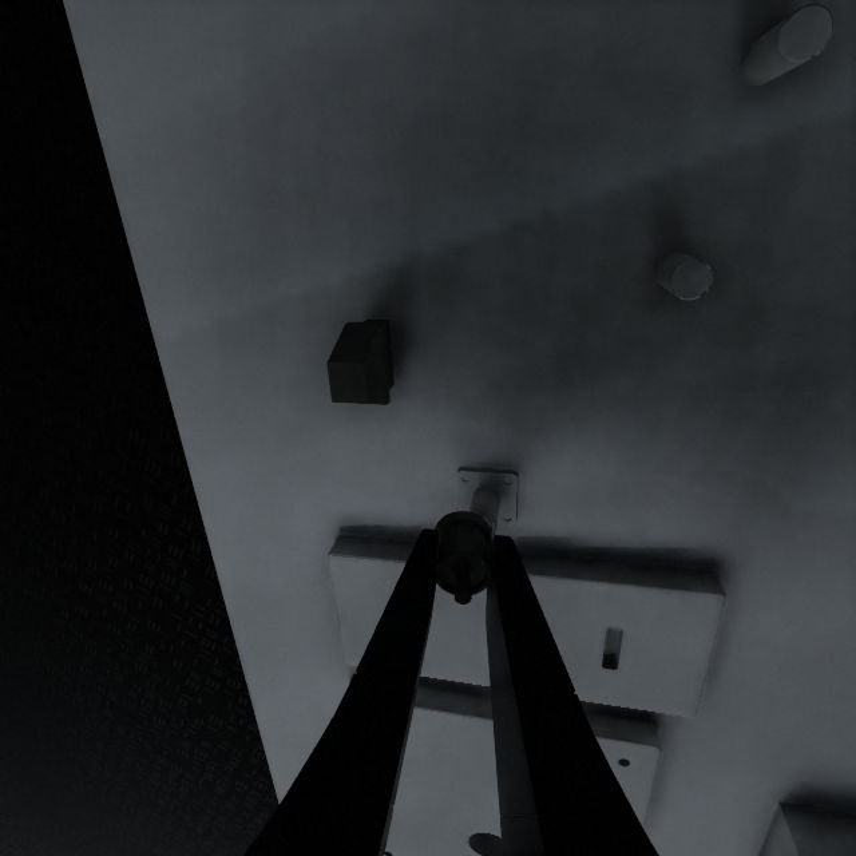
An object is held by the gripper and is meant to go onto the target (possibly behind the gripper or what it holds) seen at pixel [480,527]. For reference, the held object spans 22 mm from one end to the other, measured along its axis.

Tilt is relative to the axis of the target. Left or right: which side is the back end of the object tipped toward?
Right
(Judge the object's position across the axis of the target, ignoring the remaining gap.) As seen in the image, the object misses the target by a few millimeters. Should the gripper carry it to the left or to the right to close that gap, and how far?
To the right, 4.3 mm
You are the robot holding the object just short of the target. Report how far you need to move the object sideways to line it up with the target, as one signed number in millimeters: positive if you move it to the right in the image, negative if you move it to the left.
+4.3 mm
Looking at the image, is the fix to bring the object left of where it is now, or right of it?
The fix is to bring it right.
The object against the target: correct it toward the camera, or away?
away
